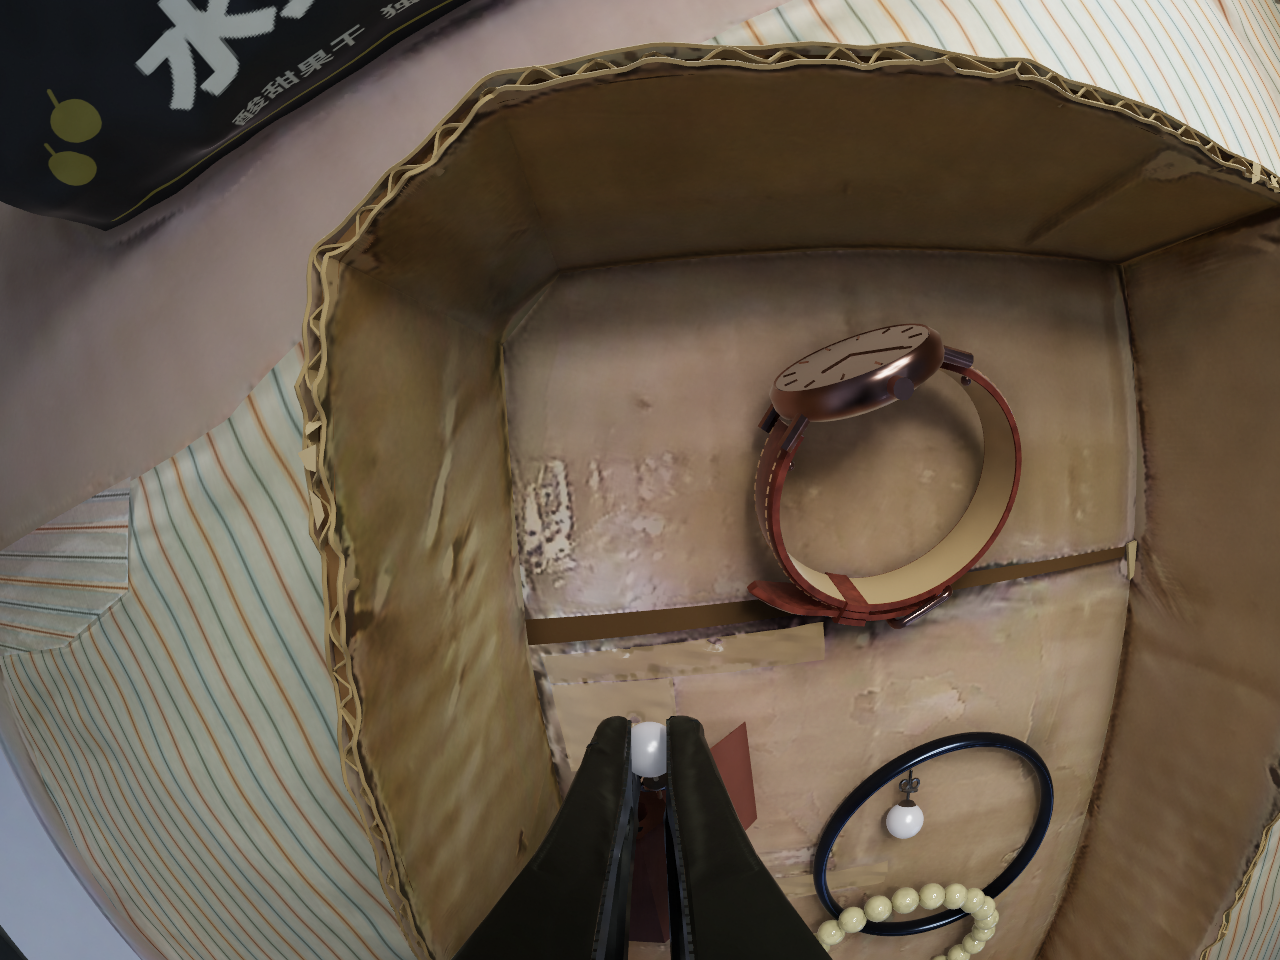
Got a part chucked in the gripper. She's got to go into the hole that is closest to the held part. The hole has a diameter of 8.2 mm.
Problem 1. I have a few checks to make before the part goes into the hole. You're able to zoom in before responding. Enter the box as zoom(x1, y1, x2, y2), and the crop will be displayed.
zoom(550, 680, 780, 910)
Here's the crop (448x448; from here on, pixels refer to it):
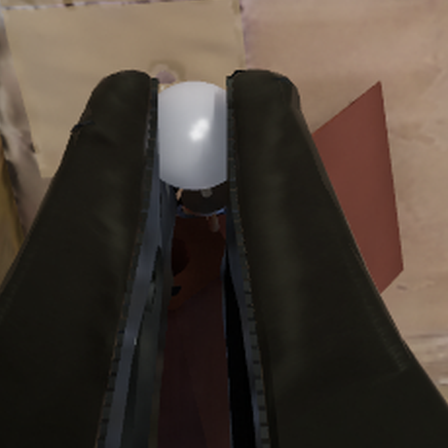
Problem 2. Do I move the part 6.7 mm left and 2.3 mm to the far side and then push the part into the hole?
No. Swing the part's back end 16° to the far side, pivoting on its leading end. Then make that move, and push it straight in.
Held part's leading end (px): (214, 229)
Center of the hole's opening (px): (148, 259)
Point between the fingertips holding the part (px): (194, 116)
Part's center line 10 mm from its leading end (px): (199, 161)
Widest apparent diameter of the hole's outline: 86 px
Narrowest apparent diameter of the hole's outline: 49 px
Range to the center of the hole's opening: 11.7 cm
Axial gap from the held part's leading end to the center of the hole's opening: 3.5 mm
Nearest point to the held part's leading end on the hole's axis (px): (141, 231)
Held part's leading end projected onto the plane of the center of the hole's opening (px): (220, 259)
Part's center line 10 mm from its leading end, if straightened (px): (197, 141)
